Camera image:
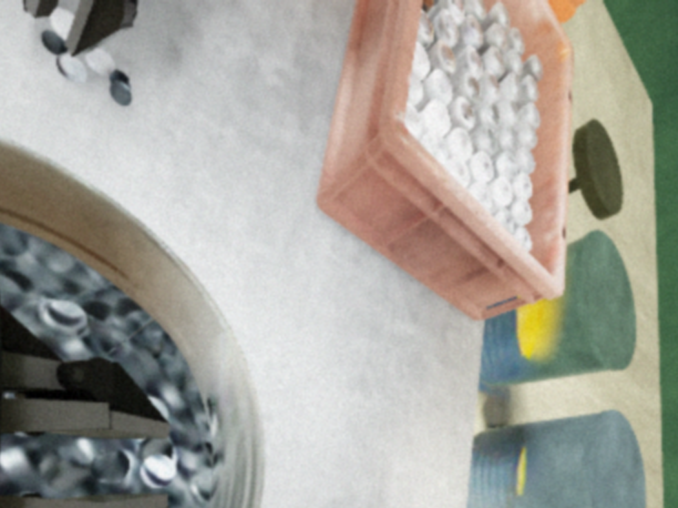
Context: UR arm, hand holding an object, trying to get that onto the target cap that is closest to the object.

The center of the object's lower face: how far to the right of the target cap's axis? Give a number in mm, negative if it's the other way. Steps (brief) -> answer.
Lower end at [67, 27], target cap at [71, 66]
Gap along the axis ≈ 22.8 mm
Pushed straight on, it lands at [65, 56]
Its miss has a component of 7.6 px left
Scale that way ≈ 1.8 px/mm
Offset = 7.6 / 1.8 = 4.2 mm
So: -4.2
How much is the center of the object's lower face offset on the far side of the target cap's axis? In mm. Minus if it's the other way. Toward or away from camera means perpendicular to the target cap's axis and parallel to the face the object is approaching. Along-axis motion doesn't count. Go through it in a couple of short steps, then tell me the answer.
Lower end at [67, 27], target cap at [71, 66]
Gap along the axis ≈ 22.8 mm
Pushed straight on, it lands at [65, 56]
Its miss has a component of 7.3 px to the far side
Scale that way ≈ 1.23 px/mm
Offset = 7.3 / 1.23 = 5.9 mm
So: 5.9
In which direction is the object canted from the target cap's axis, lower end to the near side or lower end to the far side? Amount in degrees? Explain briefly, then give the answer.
If it were straight, the object would be seen about 46° from end-on
It's seen about 40° from end-on
Its tail end leans 46 - 40 = 6° to the near side, so its lower end points to the far side
So: 6° to the far side
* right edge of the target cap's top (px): [87, 74]
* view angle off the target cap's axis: 43°
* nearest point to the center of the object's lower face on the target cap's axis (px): [73, 38]
